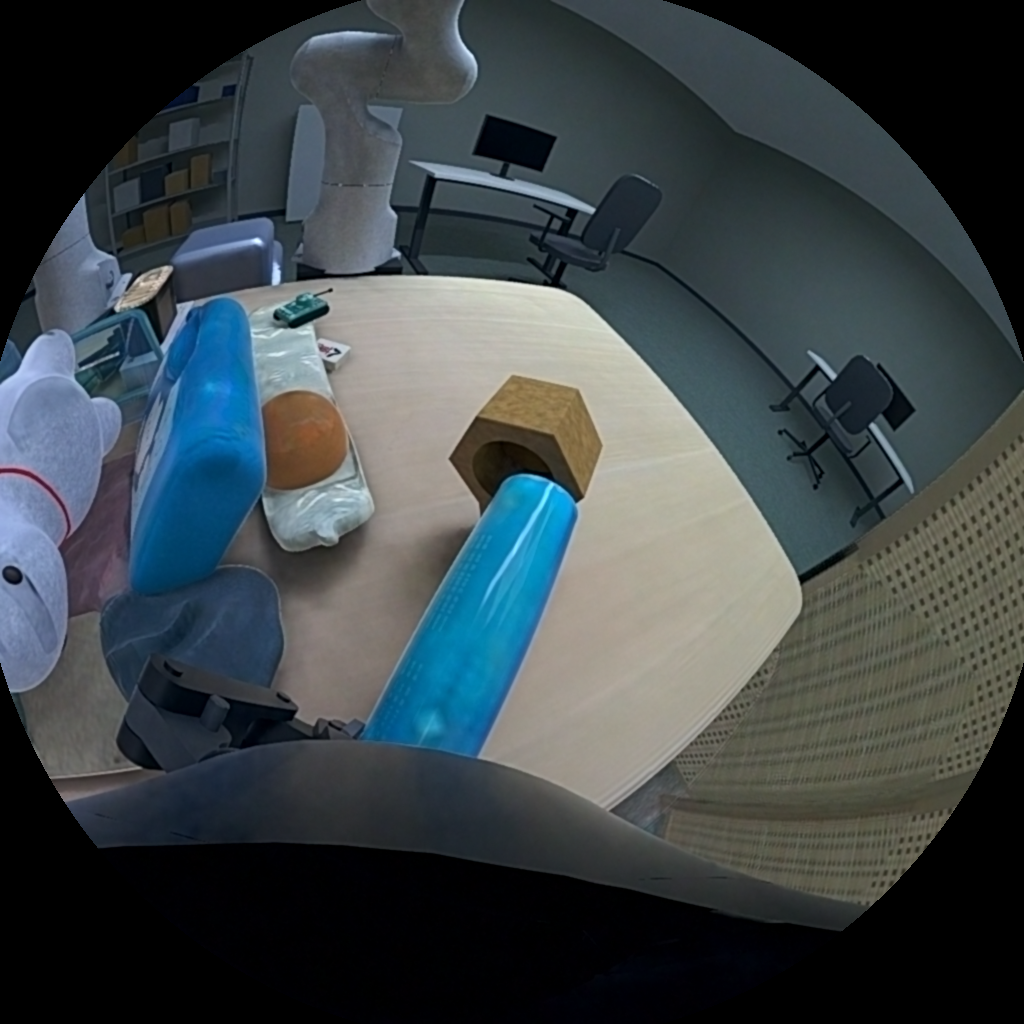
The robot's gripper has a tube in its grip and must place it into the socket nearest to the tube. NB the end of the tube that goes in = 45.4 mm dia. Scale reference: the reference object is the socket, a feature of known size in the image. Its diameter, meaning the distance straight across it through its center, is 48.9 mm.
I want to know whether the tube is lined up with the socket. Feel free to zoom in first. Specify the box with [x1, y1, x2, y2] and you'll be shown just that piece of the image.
[290, 340, 760, 810]
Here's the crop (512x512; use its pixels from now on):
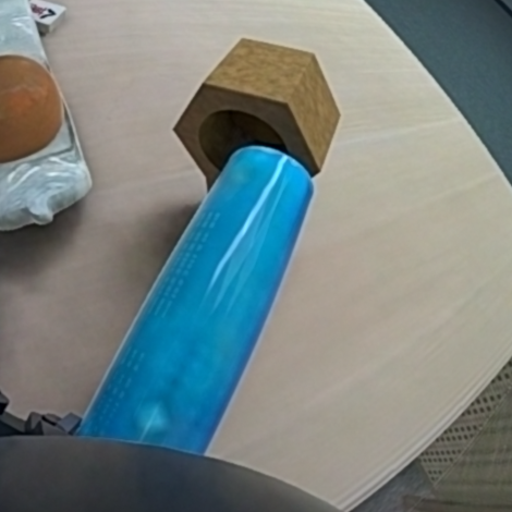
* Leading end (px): [271, 177]
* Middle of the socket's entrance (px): [242, 149]
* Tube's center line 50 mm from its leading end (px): [228, 266]
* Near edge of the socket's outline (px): [257, 117]
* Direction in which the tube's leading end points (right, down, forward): [0.40, -0.76, 0.52]
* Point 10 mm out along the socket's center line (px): [234, 163]
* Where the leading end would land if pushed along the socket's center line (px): [277, 164]
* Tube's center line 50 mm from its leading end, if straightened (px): [230, 261]
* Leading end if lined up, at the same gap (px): [235, 162]

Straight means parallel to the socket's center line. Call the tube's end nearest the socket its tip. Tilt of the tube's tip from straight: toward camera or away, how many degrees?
Toward, 6.4°

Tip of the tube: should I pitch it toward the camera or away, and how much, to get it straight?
Away, 6.4°
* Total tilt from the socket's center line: 6.5 degrees
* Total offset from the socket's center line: 19.1 mm
